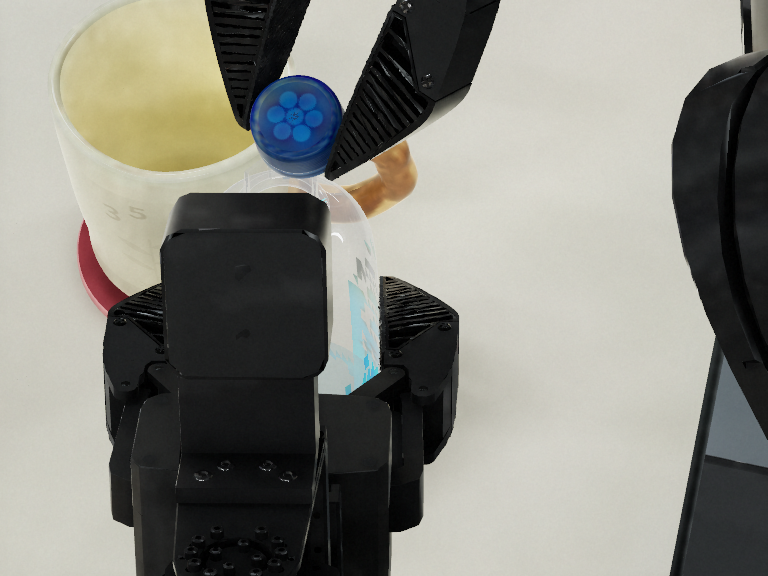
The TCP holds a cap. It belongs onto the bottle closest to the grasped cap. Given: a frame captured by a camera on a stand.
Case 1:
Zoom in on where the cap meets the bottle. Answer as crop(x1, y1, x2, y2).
crop(210, 50, 440, 280)
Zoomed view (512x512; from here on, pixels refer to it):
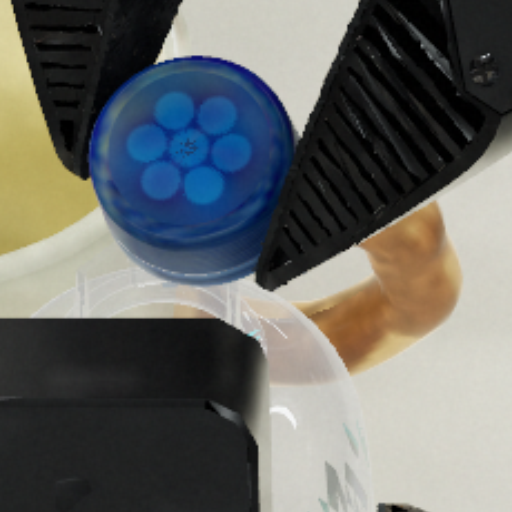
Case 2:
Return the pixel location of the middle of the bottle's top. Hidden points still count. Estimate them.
[155, 298]
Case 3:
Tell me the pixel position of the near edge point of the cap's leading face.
[217, 286]
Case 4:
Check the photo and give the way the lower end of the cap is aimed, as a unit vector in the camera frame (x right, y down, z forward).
[0.13, 0.31, 0.94]
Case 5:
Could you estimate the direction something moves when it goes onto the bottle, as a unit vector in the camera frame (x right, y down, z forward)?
[0.02, 0.55, 0.83]
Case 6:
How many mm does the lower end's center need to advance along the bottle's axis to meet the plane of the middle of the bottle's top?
13.0 mm
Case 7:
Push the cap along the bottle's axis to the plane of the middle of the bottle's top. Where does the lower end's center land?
[210, 240]
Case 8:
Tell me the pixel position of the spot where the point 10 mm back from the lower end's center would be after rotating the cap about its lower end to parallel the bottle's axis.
[204, 148]
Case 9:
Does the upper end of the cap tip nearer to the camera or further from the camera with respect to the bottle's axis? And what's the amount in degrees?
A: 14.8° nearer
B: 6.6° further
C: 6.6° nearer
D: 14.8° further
A
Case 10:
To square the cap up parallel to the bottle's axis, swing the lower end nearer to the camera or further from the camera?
nearer
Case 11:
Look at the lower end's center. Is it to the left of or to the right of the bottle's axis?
right
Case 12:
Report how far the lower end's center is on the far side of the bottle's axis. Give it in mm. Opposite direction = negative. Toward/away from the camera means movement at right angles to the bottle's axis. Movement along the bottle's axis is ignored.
9.8
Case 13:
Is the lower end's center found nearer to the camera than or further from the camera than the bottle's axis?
further
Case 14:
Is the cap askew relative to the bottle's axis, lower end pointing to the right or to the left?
right
